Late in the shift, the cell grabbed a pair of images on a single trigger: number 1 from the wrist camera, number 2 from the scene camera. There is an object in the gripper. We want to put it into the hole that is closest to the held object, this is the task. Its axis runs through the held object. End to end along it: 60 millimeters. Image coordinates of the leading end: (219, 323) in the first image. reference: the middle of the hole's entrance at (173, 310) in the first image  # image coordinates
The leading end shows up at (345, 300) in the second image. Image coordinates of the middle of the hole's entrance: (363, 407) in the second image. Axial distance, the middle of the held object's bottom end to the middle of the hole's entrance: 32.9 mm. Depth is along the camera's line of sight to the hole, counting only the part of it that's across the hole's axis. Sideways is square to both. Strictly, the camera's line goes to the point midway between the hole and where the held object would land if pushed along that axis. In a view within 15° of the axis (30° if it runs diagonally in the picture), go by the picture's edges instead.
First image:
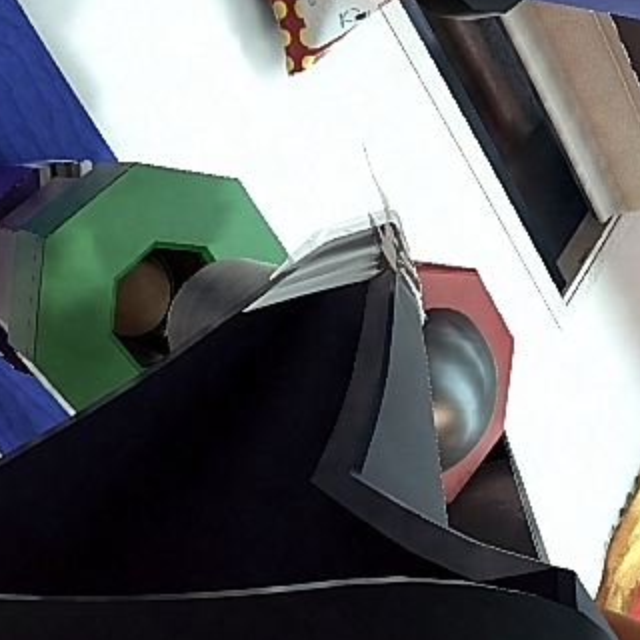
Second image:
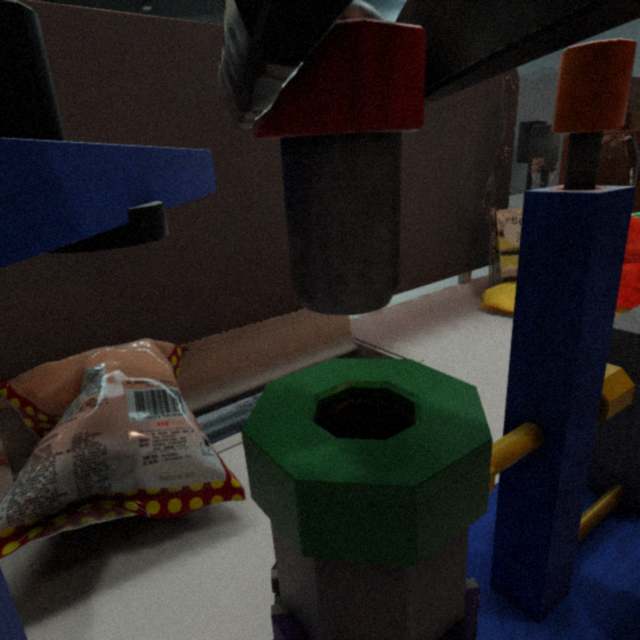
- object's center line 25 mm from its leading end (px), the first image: (300, 353)
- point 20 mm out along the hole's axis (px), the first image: (219, 327)
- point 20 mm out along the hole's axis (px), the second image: (361, 339)
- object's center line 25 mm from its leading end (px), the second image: (342, 190)
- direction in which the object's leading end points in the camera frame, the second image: [0.05, 0.94, 0.35]
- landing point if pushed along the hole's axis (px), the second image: (350, 423)
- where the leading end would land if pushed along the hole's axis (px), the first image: (142, 295)
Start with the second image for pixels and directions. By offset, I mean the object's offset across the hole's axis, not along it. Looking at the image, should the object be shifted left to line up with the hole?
No
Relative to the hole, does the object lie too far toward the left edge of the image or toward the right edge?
It lies too far toward the left edge.
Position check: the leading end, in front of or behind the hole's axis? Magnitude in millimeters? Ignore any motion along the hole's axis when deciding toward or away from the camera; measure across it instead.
7.5 mm in front
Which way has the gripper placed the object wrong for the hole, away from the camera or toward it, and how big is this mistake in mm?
Toward the camera, 7.5 mm.
